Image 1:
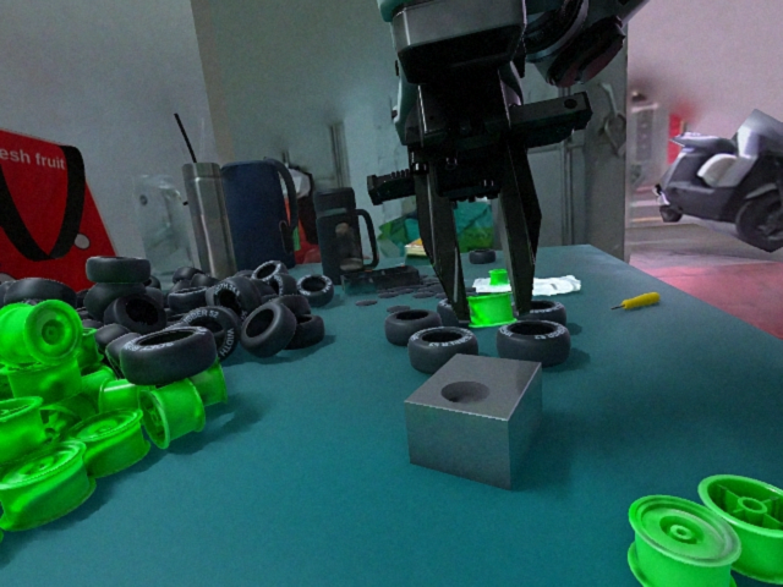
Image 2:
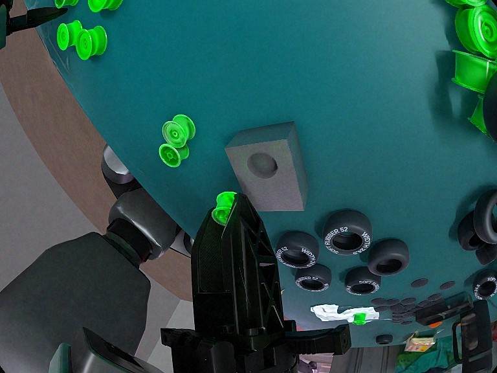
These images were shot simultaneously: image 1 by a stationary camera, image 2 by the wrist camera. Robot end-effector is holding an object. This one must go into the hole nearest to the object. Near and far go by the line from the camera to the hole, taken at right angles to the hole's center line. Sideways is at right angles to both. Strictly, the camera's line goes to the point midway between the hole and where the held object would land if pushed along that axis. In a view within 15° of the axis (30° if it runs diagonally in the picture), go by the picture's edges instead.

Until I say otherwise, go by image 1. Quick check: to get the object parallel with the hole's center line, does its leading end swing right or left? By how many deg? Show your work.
Leading end at (492, 323)
10 mm back along its center line: (489, 300)
If it were straight, that would be at (491, 300)
The difference has a component of 1.9 px left
At about 2.42 px/mm, that's 1.9 / 2.42 = 0.8 mm
Its rear end leans asin(0.8 / 10) = 5° that way, so its leading end points right
Answer: 5° left
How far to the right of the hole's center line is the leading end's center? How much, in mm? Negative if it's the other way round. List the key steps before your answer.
Leading end at (492, 323), hole at (465, 391)
Gap along the axis ≈ 30.9 mm
Pushed straight in, it lands at (495, 390)
Its miss has a component of 30.6 px right
Scale that way ≈ 2.3 px/mm
Offset = 30.6 / 2.3 = 13.3 mm
Answer: 13.3
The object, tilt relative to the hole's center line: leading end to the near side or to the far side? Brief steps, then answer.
Leading end at (492, 323)
10 mm back along its center line: (489, 300)
If it were straight, that would be at (491, 300)
The difference has a component of 1.0 px to the far side
At about 0.56 px/mm, that's 1.0 / 0.56 = 1.8 mm
Its rear end leans asin(1.8 / 10) = 10° that way, so its leading end points to the near side
Answer: Near side
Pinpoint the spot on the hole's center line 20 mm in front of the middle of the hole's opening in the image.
(462, 349)
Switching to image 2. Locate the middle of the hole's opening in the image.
(262, 165)
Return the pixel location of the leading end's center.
(232, 202)
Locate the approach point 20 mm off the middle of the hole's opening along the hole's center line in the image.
(252, 183)
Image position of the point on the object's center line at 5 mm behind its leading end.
(230, 208)
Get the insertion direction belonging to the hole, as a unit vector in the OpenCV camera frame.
[0.33, -0.62, 0.71]
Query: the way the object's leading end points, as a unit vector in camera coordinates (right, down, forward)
[0.15, -0.71, 0.68]
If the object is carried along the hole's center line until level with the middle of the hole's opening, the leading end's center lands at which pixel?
(248, 173)
